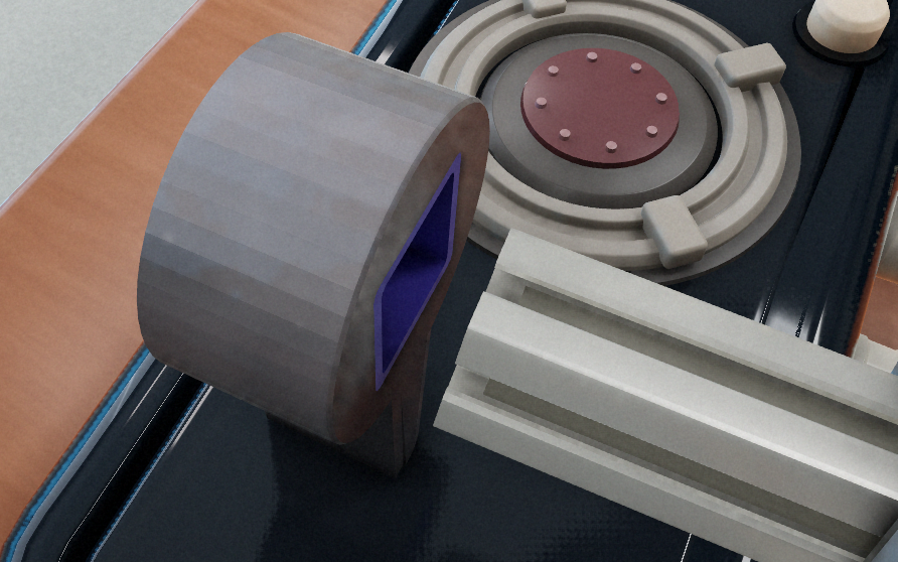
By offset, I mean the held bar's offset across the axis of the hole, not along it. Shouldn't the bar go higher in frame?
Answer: Yes
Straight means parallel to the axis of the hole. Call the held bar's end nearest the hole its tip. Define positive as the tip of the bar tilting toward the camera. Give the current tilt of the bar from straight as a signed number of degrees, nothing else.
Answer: 7
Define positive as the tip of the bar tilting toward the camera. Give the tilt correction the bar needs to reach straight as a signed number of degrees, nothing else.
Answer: -7
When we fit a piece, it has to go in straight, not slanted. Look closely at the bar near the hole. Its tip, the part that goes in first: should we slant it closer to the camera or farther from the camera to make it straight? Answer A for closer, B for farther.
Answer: B
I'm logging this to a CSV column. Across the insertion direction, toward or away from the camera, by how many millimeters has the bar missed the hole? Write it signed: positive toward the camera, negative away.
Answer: 1.9
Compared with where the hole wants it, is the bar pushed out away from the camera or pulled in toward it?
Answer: Pulled in
